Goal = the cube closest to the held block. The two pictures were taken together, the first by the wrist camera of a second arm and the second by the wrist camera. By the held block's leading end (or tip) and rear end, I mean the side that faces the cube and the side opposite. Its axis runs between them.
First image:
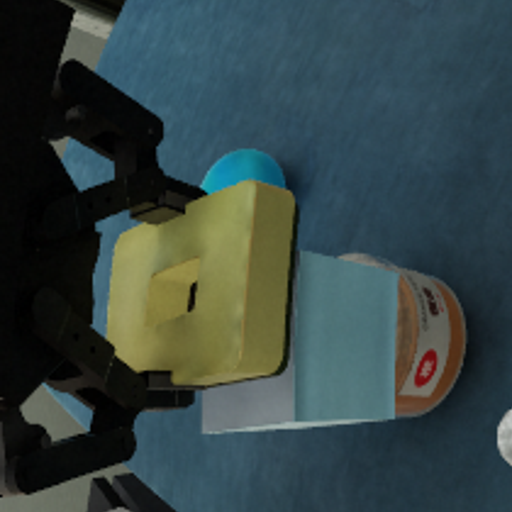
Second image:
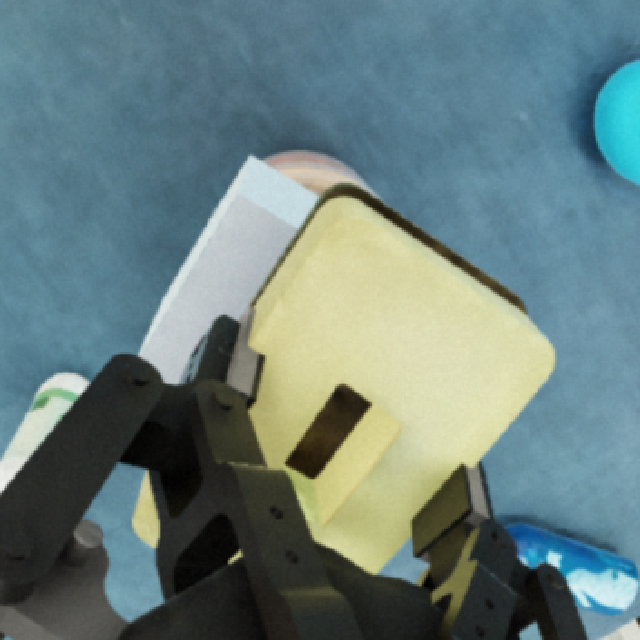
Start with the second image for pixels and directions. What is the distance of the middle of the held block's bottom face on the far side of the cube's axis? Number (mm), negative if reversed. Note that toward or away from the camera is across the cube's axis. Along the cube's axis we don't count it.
8

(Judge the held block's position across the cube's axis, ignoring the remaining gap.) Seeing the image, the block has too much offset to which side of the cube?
The right
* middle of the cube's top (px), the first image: (244, 345)
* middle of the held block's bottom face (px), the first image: (215, 304)
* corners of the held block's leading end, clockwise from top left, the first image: (158, 248), (305, 196), (291, 375), (149, 399)
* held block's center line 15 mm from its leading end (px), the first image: (188, 301)
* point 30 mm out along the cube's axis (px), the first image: (192, 342)
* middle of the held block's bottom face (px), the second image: (329, 392)
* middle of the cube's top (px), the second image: (278, 346)
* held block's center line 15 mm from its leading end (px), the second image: (332, 419)
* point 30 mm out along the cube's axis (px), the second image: (277, 393)
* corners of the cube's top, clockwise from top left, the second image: (237, 190), (436, 310), (313, 475), (126, 378)
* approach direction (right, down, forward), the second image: [-0.03, -0.33, 0.94]
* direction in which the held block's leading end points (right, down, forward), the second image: [-0.03, -0.33, 0.94]
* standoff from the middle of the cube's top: 17 mm
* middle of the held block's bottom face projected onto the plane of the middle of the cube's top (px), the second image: (325, 366)
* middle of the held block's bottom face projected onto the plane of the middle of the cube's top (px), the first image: (243, 307)

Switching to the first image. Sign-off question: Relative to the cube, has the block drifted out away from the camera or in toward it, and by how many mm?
Out away from the camera, 5 mm

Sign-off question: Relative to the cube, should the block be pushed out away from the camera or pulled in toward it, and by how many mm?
In toward the camera, 5 mm

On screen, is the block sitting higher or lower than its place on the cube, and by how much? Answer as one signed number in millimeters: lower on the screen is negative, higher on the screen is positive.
+16 mm

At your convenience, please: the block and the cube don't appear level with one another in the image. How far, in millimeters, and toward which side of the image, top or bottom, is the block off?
Toward the top, 16 mm
